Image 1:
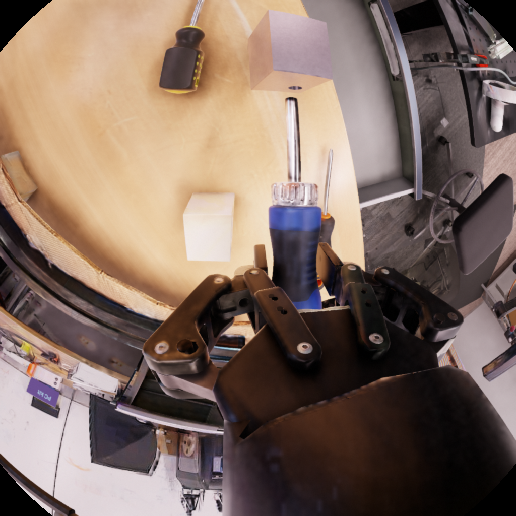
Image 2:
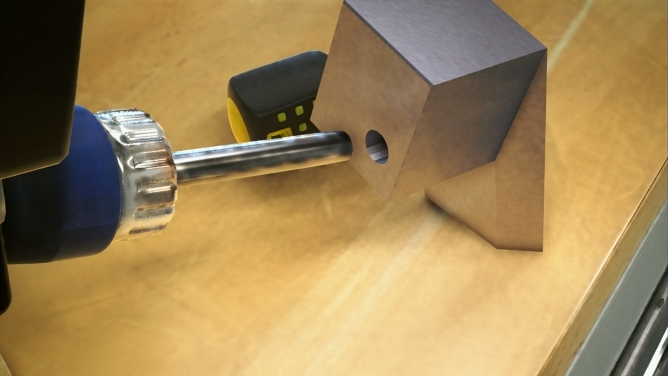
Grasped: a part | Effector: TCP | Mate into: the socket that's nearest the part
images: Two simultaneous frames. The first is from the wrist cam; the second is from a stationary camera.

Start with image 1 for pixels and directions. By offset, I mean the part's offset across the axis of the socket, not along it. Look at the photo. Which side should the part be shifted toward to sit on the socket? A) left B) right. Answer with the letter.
B

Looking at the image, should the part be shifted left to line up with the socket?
No

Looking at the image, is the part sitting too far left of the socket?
Yes

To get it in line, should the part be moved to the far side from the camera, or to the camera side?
To the far side from the camera, 2 mm.

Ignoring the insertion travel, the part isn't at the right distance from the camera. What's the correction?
Move it farther from the camera.

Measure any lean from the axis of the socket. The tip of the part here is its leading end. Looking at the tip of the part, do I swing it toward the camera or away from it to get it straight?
Toward
